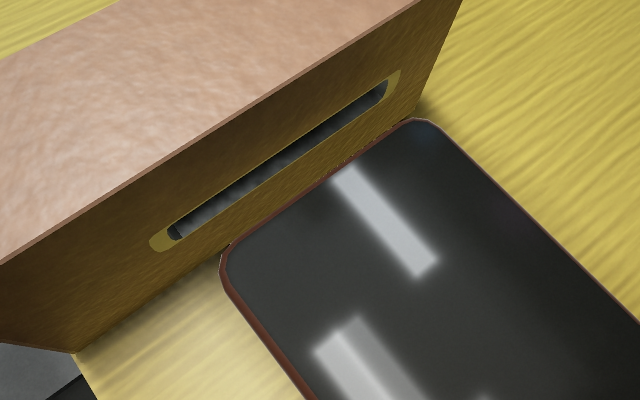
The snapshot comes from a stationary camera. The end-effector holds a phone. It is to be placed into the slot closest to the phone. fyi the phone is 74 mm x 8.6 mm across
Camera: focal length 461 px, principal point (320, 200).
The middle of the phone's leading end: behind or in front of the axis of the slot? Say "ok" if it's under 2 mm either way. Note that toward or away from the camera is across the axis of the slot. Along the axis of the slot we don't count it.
In front

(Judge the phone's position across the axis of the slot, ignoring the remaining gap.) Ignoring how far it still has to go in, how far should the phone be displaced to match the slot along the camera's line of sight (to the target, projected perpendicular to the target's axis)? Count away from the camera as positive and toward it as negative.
+3.5 mm

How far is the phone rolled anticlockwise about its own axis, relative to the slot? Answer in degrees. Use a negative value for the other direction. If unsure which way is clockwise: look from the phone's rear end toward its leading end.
-2

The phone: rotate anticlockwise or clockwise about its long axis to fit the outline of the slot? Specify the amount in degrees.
Anticlockwise, 2°

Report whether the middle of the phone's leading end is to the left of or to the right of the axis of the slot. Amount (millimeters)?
Right, 2.4 mm

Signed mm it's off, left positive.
-2.4 mm
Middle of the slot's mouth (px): (287, 156)
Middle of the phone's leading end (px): (320, 180)
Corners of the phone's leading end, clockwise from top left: (216, 248), (410, 111), (403, 126), (219, 258)
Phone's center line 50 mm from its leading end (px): (452, 329)
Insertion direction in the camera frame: [-0.63, -0.73, 0.26]
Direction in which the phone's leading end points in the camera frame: [-0.64, -0.73, 0.26]
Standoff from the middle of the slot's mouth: 12.9 mm
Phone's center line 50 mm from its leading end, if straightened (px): (452, 330)
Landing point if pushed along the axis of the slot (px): (290, 147)
